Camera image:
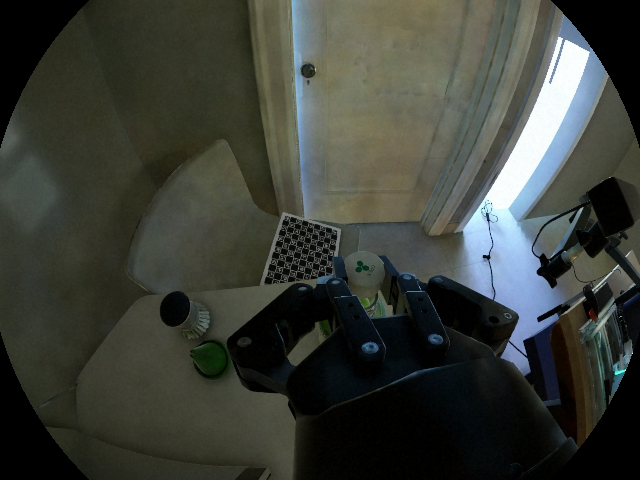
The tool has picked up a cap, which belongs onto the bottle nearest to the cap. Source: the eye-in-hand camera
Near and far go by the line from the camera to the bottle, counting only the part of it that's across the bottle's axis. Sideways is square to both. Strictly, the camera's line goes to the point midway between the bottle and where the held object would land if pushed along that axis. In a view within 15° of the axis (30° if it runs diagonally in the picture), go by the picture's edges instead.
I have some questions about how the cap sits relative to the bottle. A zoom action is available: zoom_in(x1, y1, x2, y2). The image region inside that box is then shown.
zoom_in(300, 240, 400, 340)
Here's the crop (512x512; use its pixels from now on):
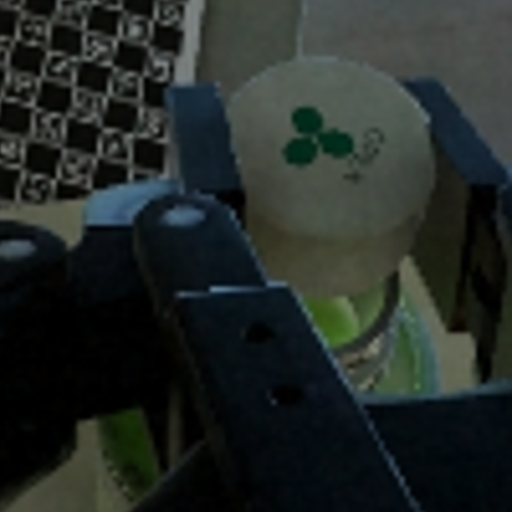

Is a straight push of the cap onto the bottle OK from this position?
Not yet. Tilt the cap's back end 3 deg right and 5 deg towards the camera, pivoting on its leading end. Move the cap 0.42 cm right and 0.73 cm towards the camera. Then slide it straight on.

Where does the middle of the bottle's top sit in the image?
(317, 279)

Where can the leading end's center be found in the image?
(313, 209)

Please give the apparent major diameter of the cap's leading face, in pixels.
208 px

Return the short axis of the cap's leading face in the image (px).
177 px

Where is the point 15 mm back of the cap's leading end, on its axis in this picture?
(328, 151)

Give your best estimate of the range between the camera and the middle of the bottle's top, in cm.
17.2 cm

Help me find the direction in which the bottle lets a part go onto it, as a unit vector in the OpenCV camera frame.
[0.01, 0.57, 0.82]

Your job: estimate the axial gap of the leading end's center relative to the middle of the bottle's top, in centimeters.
0.61 cm

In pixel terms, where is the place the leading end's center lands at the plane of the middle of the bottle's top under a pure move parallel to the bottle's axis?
(307, 227)
